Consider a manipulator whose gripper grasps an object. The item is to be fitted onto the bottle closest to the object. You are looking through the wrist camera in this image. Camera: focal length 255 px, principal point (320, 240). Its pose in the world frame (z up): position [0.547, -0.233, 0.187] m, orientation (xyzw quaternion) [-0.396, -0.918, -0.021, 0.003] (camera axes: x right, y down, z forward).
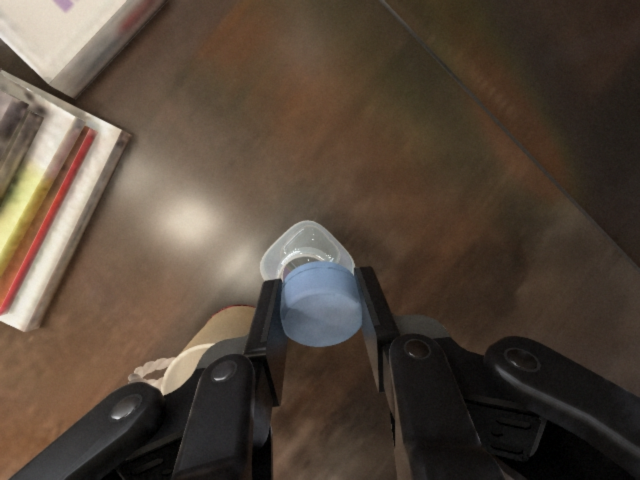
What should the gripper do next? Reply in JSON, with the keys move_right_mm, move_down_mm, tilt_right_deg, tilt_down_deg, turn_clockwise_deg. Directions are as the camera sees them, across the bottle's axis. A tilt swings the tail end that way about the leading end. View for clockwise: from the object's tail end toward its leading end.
{"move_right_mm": -6.3, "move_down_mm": 0.3, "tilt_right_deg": -3, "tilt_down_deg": -31, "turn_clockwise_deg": 0}
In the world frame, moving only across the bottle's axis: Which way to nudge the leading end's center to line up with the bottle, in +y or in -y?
-y
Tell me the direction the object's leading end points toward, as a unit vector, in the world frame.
[-0.34, -0.39, -0.86]
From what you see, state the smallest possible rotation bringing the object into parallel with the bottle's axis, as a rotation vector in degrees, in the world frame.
[23, -20, 0]
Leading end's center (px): (319, 290)
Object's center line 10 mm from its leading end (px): (321, 309)
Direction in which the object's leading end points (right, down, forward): [-0.07, -0.54, 0.84]
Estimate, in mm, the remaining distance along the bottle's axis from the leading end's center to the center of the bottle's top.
Unclear when looking along the axis: roughly 12 to 25 mm. A look from the side would settle it.
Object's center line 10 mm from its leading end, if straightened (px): (320, 297)
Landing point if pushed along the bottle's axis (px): (318, 283)
